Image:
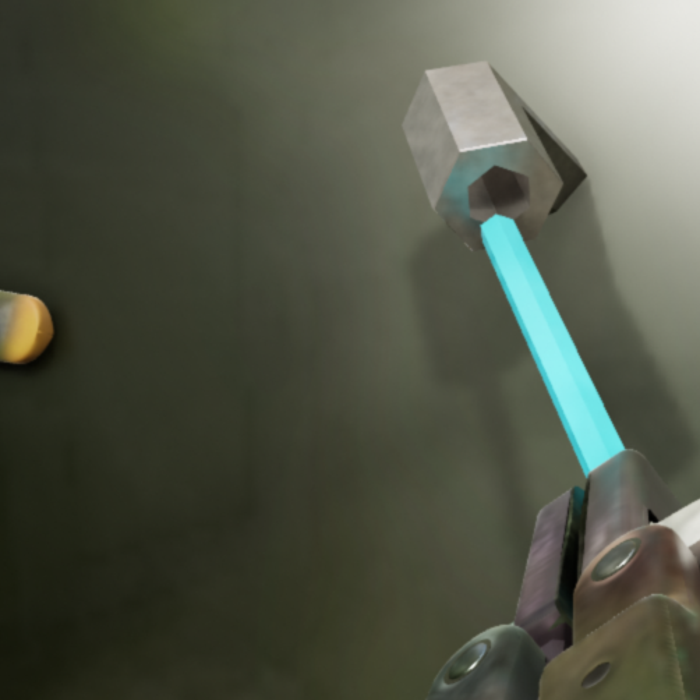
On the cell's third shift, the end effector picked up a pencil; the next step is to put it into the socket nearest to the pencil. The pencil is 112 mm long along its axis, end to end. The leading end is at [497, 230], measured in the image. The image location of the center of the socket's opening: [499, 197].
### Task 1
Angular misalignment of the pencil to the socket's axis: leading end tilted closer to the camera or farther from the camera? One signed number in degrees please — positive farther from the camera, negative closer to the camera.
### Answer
1
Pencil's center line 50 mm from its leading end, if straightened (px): [568, 392]

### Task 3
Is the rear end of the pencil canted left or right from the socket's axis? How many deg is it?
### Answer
0 degrees
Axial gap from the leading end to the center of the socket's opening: 3.4 mm

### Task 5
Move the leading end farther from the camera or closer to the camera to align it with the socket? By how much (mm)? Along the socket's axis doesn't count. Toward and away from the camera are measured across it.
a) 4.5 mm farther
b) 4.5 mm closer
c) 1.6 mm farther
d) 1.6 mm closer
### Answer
b

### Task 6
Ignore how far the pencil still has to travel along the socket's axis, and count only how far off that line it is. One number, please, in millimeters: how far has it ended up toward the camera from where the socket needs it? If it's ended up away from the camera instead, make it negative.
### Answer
-4.5 mm
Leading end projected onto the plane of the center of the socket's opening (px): [493, 221]
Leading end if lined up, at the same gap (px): [503, 206]

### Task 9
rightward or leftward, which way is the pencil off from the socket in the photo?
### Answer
leftward

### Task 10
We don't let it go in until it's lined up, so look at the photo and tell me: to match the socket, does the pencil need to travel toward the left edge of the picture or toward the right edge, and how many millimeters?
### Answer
Toward the right edge, 2.8 mm
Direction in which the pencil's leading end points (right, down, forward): [-0.28, -0.61, 0.74]
